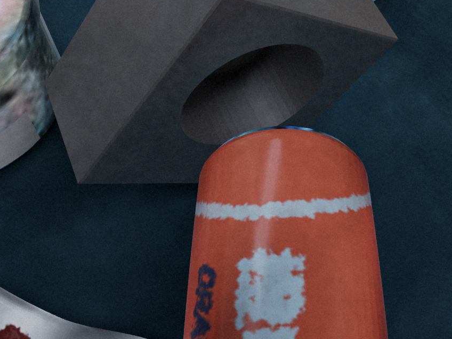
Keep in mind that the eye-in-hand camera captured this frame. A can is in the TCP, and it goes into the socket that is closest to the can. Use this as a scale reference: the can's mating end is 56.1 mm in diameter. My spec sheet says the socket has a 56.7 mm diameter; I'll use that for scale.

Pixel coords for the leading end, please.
[283, 169]
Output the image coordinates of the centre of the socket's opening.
[253, 98]
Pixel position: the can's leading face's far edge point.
[296, 206]
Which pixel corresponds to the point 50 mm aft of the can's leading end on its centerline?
[285, 316]
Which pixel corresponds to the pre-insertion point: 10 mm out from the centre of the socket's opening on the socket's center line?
[264, 119]
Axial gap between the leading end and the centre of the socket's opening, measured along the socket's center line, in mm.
34.4 mm
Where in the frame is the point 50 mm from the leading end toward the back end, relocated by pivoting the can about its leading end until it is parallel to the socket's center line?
[352, 307]
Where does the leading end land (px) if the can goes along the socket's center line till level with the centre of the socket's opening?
[242, 89]
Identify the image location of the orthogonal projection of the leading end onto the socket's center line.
[293, 175]
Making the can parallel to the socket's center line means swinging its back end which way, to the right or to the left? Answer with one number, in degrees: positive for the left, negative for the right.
-21
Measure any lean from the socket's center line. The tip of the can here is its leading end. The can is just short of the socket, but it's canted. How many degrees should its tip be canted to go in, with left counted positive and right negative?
+21°
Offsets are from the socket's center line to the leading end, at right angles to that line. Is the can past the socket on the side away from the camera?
No
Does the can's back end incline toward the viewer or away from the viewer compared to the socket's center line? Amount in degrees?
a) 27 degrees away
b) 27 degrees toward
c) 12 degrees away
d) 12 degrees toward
d
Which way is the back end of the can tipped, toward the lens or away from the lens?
Toward the lens
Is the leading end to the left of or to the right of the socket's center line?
left
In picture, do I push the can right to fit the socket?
Yes
